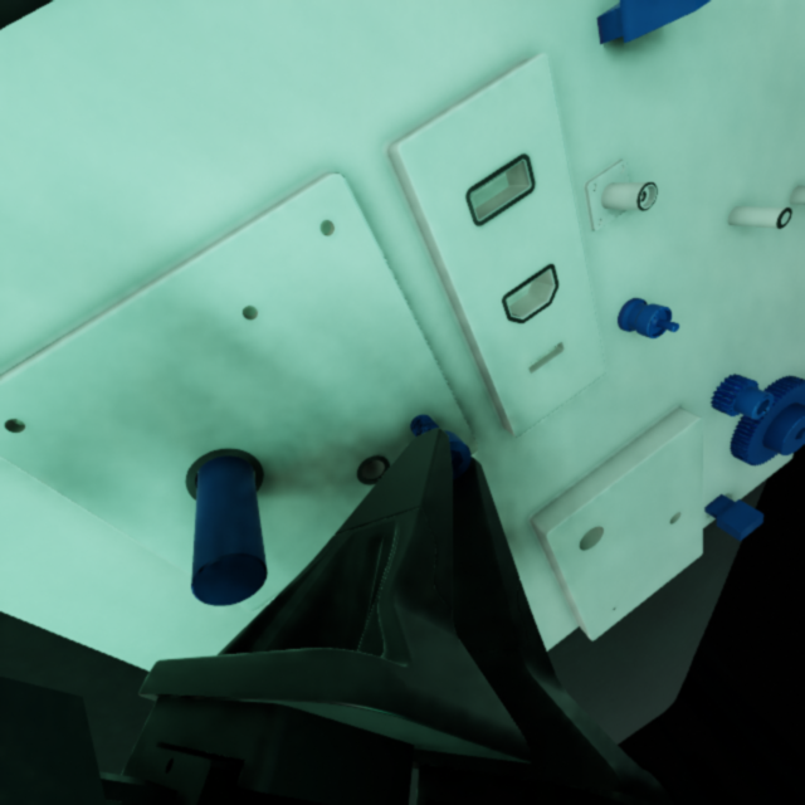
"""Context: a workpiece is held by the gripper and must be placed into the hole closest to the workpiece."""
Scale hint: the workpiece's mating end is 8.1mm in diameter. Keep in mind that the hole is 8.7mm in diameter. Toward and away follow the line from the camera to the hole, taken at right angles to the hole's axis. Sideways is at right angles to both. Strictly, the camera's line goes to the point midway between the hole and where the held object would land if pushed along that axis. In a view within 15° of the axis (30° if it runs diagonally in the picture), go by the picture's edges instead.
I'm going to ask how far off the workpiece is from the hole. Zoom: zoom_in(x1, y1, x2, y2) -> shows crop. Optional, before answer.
zoom_in(300, 310, 510, 520)
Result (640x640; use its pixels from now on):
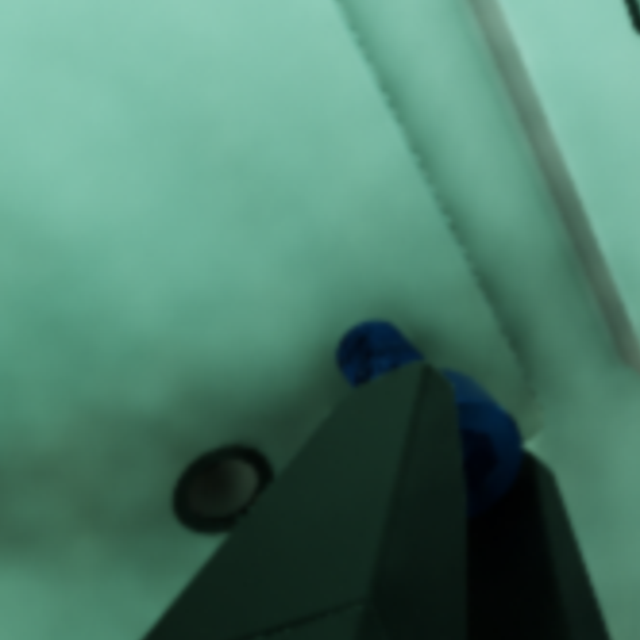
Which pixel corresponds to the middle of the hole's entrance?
[224, 491]
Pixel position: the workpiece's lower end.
[369, 350]
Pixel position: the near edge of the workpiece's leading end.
[352, 323]
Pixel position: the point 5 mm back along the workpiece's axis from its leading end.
[383, 367]
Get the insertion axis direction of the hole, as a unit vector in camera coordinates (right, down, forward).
[-0.38, -0.43, 0.82]
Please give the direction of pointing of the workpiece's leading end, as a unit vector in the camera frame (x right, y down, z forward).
[-0.26, -0.32, 0.91]
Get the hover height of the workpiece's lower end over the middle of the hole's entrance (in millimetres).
4 mm
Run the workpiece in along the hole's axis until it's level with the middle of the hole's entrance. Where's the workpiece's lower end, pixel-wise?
[354, 333]
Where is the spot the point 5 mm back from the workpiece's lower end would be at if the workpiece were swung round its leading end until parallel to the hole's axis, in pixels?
[388, 372]
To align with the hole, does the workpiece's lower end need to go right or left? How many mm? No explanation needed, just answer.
left, 23 mm
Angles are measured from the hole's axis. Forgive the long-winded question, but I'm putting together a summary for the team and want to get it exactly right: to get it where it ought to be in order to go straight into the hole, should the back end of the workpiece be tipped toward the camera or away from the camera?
Away
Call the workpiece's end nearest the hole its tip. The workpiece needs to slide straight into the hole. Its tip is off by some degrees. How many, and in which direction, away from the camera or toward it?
11 degrees, away from the camera.
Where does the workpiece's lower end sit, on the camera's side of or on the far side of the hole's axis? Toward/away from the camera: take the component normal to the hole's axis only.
camera's side
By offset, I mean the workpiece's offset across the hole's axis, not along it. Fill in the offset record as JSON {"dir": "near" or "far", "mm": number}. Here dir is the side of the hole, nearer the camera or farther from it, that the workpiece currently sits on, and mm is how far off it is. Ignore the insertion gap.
{"dir": "near", "mm": 8}
